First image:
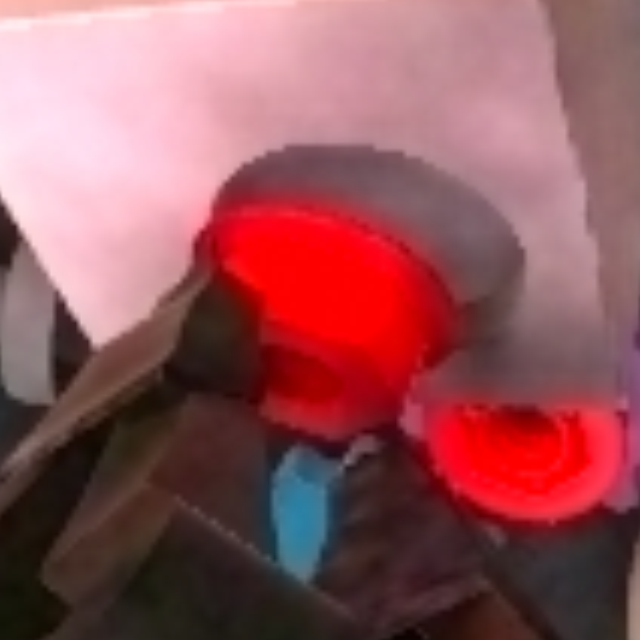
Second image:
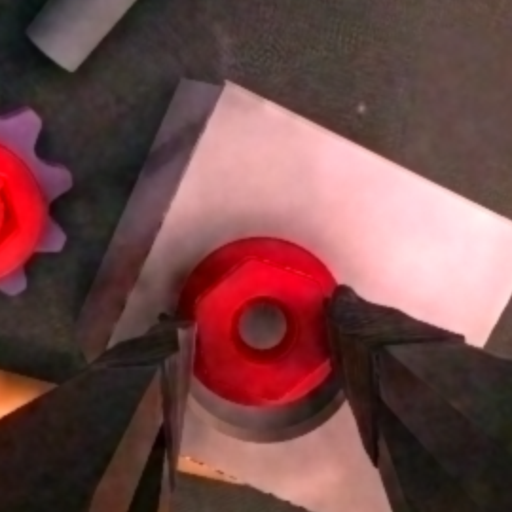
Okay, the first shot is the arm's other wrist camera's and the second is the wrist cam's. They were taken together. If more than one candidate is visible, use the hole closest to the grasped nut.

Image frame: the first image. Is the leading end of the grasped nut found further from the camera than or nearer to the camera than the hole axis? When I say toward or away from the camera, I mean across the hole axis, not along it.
Further
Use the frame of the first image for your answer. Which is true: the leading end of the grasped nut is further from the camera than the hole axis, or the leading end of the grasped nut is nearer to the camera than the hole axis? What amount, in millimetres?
6.2 mm further
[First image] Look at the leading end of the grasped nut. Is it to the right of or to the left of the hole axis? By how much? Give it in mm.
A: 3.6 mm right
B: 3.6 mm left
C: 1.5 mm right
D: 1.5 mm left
B
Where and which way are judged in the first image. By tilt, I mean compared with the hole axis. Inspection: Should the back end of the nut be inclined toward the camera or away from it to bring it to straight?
The back end should be inclined 5° toward the camera.
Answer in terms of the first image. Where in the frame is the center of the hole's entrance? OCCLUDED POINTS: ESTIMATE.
(365, 258)
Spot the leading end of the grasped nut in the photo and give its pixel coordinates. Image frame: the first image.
(325, 291)
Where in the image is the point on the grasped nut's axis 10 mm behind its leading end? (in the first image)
(300, 358)
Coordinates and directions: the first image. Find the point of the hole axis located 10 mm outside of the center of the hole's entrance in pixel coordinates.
(348, 324)
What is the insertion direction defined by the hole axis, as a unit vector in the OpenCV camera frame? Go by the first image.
[0.25, -0.80, 0.55]
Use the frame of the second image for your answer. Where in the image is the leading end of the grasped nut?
(260, 322)
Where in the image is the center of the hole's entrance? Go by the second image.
(266, 353)
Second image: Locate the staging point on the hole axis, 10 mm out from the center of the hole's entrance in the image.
(268, 367)
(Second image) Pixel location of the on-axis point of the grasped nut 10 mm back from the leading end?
(262, 328)
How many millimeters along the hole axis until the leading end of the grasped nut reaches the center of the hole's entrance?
1.7 mm
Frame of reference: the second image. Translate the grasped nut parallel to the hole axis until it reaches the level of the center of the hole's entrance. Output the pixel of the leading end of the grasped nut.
(260, 320)
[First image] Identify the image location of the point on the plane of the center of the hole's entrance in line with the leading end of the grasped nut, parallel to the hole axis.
(328, 280)
